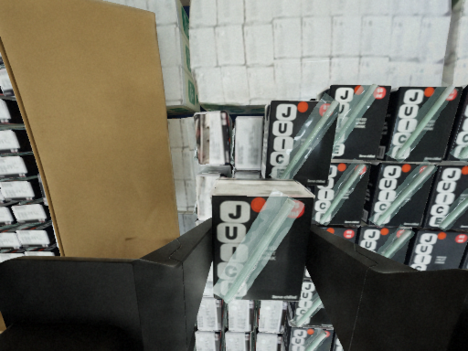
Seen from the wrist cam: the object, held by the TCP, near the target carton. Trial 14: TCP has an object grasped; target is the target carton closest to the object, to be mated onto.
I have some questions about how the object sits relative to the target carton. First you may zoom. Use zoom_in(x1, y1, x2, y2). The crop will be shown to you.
zoom_in(170, 130, 310, 270)
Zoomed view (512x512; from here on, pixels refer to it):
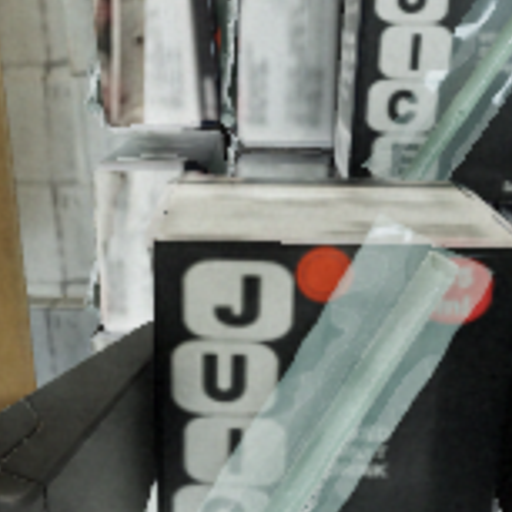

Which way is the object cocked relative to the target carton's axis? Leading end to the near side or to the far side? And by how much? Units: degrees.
Near side, 2°

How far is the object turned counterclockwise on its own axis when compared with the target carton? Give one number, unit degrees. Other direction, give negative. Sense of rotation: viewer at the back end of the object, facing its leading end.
1

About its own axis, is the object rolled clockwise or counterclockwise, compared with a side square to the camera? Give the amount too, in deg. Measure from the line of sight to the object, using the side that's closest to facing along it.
Clockwise, 12°

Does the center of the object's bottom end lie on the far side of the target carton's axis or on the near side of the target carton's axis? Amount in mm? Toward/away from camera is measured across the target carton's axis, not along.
Near side, 3.1 mm

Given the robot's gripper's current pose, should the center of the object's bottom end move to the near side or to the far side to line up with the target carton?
Far side

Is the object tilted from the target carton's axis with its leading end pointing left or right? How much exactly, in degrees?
Left, 2°
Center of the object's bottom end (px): [306, 332]
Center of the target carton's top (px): [288, 246]
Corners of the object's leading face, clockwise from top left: [178, 171], [450, 177], [419, 474], [180, 468]
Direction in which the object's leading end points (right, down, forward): [0.02, -0.25, 0.97]
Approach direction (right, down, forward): [0.05, -0.22, 0.97]
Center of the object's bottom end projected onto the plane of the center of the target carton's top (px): [294, 235]
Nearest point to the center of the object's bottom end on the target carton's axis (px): [297, 348]
